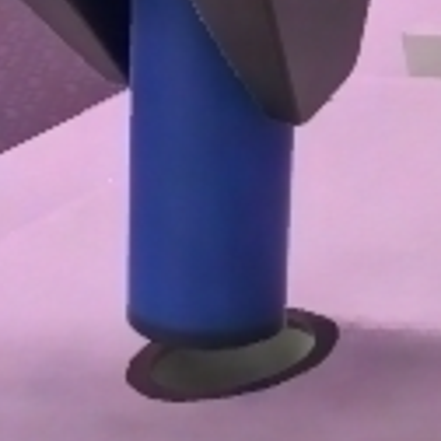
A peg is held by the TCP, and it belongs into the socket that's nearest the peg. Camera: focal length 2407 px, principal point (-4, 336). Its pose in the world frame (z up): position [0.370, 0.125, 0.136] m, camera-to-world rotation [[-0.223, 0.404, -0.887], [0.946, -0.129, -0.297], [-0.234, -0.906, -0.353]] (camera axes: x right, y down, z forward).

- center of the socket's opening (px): (231, 353)
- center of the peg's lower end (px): (205, 323)
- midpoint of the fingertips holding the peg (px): (214, 84)
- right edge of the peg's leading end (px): (285, 322)
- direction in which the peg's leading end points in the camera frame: [0.01, 0.93, 0.37]
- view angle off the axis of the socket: 68 degrees
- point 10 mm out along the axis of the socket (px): (211, 262)
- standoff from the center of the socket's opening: 2.8 mm
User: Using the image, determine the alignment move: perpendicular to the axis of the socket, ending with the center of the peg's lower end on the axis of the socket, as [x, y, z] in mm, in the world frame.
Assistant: [2.1, 2.4, 0.0]
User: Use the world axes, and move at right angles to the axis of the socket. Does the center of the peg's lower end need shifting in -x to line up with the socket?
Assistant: no
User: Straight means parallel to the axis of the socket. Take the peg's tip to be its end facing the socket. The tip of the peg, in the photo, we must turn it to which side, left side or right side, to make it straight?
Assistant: right
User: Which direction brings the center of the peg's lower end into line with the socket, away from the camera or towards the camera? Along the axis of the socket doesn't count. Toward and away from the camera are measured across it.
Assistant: towards
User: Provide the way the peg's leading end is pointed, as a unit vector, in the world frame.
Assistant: [0.04, -0.23, -0.97]
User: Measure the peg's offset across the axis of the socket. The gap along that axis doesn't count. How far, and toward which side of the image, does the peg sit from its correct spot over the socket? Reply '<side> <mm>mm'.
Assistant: left 1.9mm
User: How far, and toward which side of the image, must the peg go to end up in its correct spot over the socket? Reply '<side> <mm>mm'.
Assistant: right 1.9mm
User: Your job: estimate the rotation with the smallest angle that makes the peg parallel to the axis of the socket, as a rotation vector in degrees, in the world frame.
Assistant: [13, 2, 0]
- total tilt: 13 degrees
